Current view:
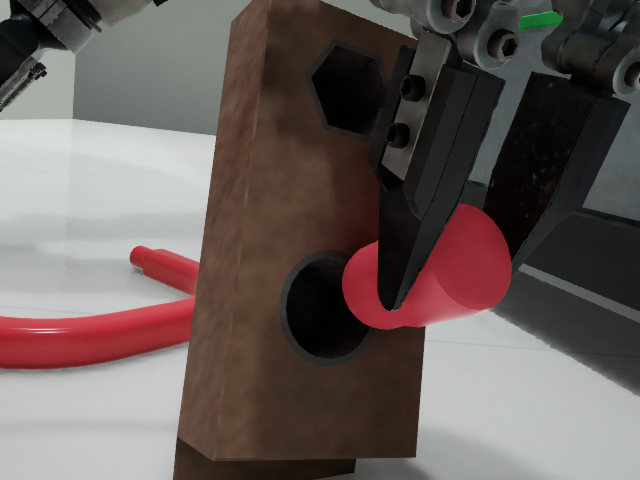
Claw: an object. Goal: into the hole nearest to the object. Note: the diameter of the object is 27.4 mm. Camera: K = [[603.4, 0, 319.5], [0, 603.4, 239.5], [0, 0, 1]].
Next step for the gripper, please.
Tilt the object's back end 10.4° toward the bottom of the picture, pivoting on its leading end. Move the object 5.8 mm toward the bottom of the picture and 13.5 mm toward the viewer. Then guide it straight in.
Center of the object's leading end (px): [376, 288]
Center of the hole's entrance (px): [331, 307]
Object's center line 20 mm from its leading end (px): [418, 273]
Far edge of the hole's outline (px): [373, 307]
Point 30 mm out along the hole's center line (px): [394, 310]
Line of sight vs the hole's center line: 30.9°
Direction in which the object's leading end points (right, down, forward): [-0.48, 0.26, 0.84]
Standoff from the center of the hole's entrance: 3.3 mm
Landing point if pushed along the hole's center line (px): [370, 288]
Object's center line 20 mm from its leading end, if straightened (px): [420, 287]
